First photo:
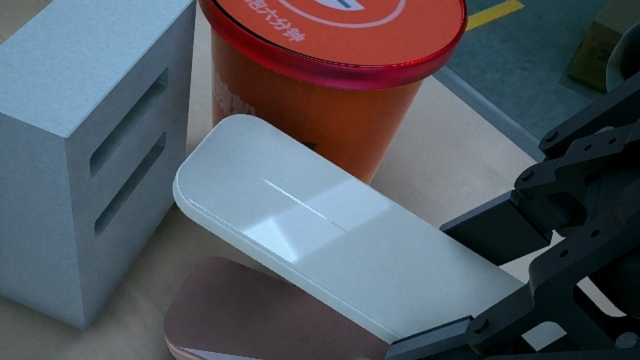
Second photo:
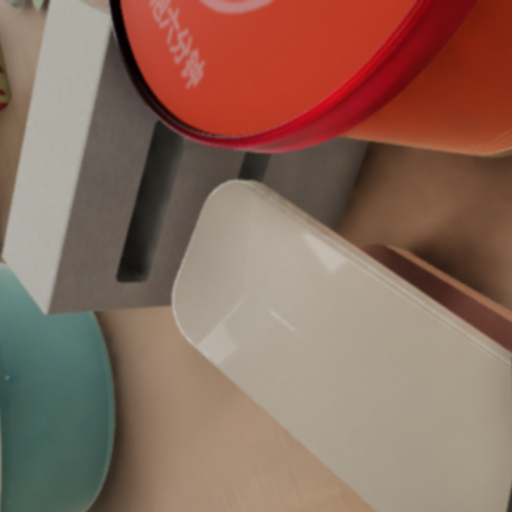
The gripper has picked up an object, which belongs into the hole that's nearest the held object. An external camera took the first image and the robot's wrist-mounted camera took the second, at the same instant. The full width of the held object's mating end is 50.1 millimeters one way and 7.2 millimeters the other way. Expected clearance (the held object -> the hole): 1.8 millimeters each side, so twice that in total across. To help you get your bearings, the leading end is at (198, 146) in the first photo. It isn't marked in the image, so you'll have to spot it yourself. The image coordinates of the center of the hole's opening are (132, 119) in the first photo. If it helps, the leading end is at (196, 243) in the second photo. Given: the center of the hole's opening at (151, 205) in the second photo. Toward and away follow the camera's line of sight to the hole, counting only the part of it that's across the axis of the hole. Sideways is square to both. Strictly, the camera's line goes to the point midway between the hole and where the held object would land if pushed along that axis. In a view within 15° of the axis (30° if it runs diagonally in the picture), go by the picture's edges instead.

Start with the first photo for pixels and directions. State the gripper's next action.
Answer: Swing the object's tail end 11 degrees up in the image and 4 degrees towards the camera, pivoting on its leading end. Then slide it straight in.

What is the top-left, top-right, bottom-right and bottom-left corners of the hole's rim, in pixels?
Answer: (168, 64), (167, 86), (90, 180), (89, 158)

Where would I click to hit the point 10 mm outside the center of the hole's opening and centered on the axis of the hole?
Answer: (158, 129)

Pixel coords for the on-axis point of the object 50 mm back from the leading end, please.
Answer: (322, 224)

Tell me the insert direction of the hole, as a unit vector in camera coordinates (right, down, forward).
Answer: [-0.93, -0.36, 0.08]

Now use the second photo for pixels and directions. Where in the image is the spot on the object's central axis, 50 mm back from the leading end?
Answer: (326, 346)

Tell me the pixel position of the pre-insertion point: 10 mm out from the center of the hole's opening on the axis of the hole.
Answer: (167, 218)

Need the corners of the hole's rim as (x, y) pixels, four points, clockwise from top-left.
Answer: (157, 117), (190, 124), (147, 281), (114, 282)

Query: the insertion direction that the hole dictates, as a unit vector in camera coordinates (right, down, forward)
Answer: [-0.70, -0.45, 0.55]

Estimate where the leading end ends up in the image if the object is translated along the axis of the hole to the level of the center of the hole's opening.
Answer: (152, 206)

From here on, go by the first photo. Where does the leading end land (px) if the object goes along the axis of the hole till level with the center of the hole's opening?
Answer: (131, 120)
